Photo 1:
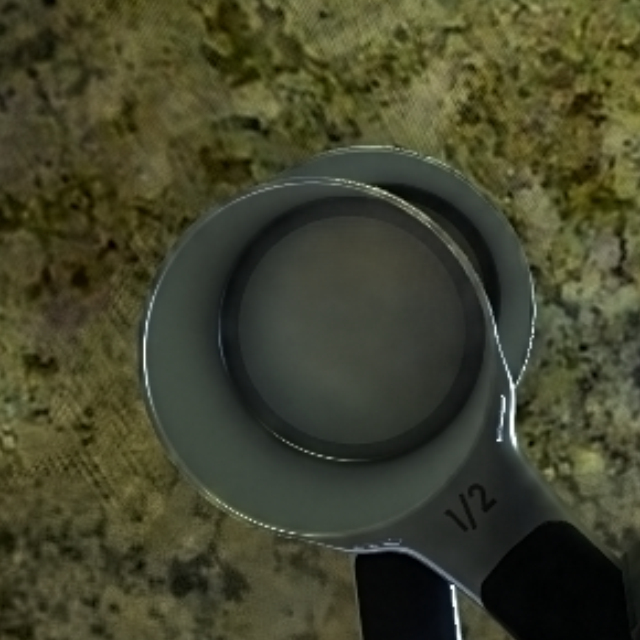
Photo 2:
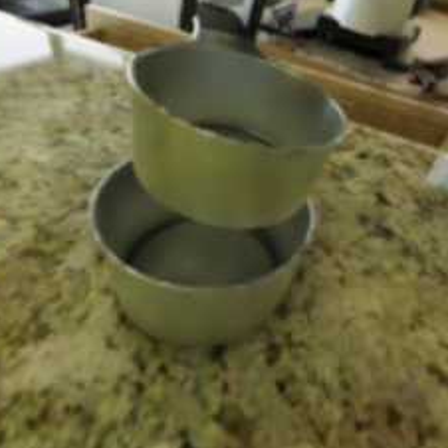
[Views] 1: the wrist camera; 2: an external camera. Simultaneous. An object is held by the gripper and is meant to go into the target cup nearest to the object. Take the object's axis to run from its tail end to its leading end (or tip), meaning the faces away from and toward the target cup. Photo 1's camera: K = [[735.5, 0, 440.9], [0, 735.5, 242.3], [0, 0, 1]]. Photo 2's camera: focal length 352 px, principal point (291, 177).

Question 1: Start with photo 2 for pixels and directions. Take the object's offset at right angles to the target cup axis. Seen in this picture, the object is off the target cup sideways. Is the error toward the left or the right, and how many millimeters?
Toward the right, 4.7 mm
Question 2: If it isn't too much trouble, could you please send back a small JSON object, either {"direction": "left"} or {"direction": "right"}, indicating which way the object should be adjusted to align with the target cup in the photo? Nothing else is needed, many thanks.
{"direction": "left"}
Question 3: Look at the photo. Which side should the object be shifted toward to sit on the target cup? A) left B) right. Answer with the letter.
A
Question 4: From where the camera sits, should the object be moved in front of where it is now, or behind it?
in front
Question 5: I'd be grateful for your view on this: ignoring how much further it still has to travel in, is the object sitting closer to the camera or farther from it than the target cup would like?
farther
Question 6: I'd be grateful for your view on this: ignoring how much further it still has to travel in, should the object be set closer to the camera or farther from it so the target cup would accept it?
closer
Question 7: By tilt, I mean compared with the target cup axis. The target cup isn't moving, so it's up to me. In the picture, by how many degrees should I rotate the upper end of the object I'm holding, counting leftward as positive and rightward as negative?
6.4°
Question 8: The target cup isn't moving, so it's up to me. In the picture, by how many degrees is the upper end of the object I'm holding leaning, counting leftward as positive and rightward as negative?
-6.4°
